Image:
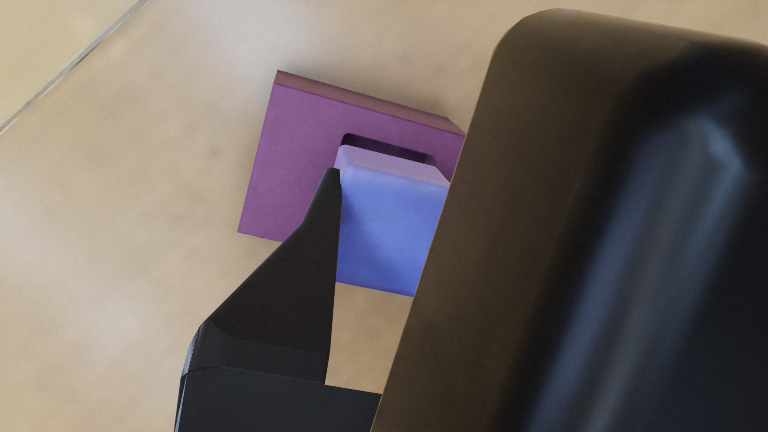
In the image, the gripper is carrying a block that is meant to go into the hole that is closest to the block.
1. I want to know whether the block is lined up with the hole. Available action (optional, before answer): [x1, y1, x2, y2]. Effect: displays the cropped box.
[220, 30, 500, 310]
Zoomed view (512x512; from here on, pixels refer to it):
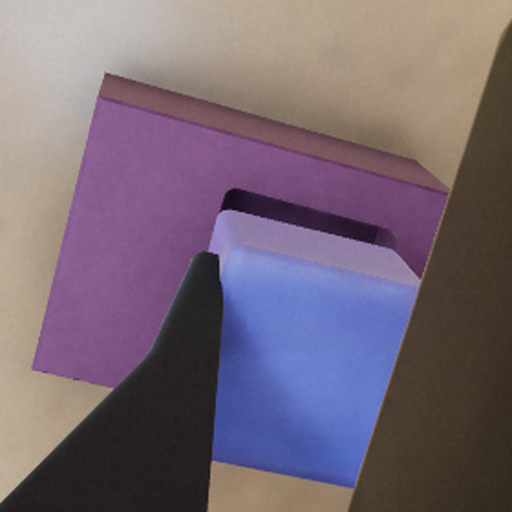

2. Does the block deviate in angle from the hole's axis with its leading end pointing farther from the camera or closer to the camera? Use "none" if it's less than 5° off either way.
none

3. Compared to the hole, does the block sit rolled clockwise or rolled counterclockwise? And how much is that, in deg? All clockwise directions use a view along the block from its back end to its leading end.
Counterclockwise, 1°

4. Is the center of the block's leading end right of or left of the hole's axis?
Left

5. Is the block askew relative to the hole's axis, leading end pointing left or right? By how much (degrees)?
Left, 1°

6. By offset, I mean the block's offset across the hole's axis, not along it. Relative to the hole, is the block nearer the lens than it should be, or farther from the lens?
Nearer

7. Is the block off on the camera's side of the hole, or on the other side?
the camera's side
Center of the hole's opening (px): (288, 298)
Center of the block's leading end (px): (284, 320)
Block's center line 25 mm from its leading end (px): (305, 373)
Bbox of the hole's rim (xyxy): [177, 185, 400, 403]
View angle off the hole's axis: 18°
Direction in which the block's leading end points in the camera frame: [-0.13, -0.30, 0.94]
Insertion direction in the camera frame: [-0.12, -0.33, 0.94]
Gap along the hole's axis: 27 mm
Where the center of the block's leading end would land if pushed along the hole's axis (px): (267, 272)
